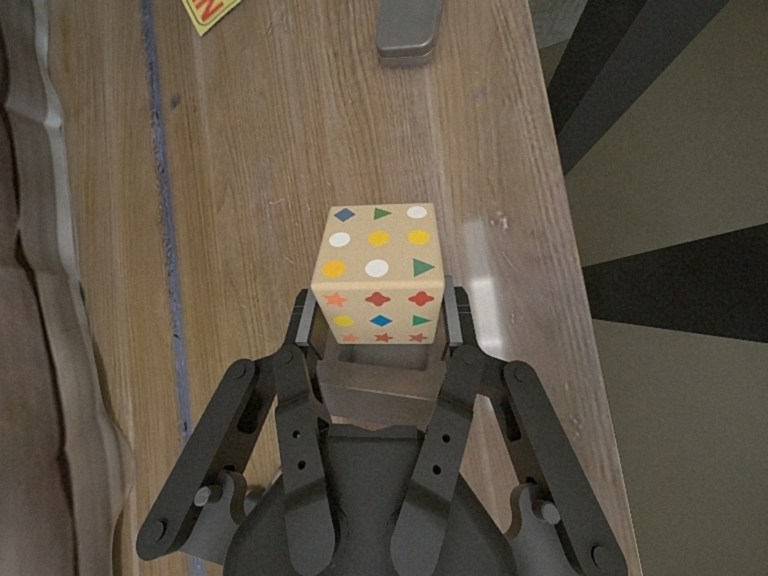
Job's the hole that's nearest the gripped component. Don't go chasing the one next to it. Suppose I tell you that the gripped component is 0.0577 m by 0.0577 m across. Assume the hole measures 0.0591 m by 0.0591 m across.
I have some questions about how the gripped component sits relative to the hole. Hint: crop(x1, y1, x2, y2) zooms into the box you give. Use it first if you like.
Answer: crop(200, 90, 490, 380)
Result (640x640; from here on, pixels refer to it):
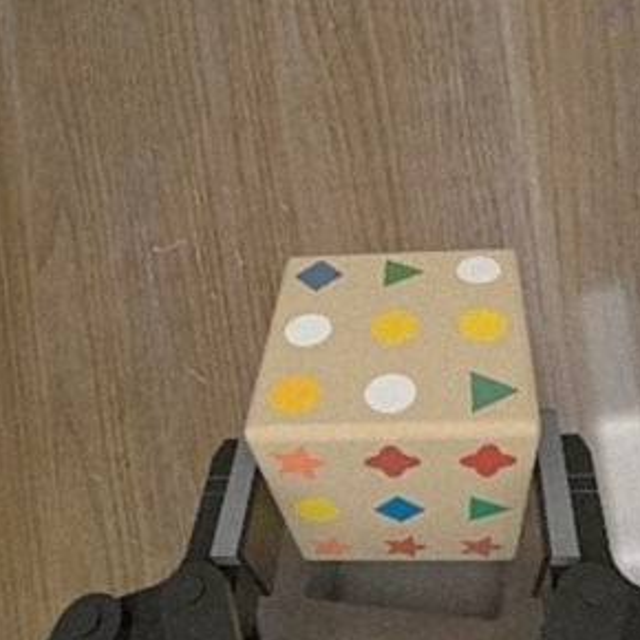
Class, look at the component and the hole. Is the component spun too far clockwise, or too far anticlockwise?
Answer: anticlockwise
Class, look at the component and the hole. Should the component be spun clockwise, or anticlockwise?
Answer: clockwise
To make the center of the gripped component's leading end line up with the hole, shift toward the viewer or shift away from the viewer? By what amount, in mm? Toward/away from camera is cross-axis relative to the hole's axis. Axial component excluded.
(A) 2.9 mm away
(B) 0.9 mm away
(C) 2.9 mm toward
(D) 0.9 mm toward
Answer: A
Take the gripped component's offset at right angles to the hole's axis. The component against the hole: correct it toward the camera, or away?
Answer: away
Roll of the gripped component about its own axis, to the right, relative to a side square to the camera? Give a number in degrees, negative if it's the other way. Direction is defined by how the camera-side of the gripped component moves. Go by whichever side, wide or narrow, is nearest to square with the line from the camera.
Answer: -7
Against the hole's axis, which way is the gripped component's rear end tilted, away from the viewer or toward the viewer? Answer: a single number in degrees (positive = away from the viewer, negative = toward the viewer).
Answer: -21
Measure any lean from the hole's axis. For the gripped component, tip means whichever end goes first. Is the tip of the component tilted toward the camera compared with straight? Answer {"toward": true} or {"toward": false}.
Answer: {"toward": false}
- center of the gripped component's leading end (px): [410, 473]
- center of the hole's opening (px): [417, 538]
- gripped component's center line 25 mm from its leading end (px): [404, 421]
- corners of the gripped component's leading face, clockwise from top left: [327, 402], [499, 399], [514, 562], [303, 562]
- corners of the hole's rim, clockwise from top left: [358, 479], [515, 490], [500, 621], [300, 597]
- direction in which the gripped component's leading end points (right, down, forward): [0.07, 0.60, 0.80]
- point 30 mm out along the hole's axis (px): [409, 464]
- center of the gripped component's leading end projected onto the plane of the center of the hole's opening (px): [418, 545]
